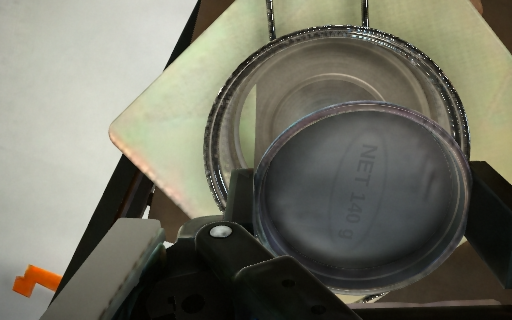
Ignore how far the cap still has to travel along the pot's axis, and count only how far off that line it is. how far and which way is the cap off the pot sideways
6.4 mm right
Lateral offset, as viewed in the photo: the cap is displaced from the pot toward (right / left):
Right
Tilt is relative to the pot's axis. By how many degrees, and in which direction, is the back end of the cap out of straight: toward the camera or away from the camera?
3.6°, away from the camera
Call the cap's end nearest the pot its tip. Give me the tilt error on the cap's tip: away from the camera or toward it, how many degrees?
Toward the camera, 3.6°
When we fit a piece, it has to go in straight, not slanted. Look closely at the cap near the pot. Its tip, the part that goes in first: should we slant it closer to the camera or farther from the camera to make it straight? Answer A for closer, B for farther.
B
